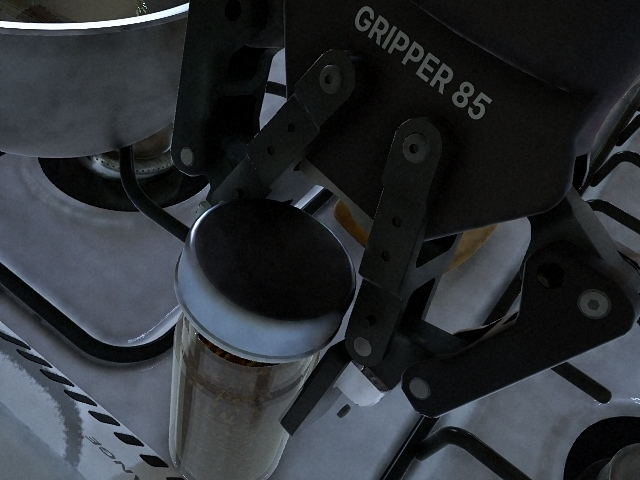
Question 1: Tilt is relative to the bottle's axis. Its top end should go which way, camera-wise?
Toward the camera.
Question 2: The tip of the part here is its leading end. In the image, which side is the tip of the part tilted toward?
Left
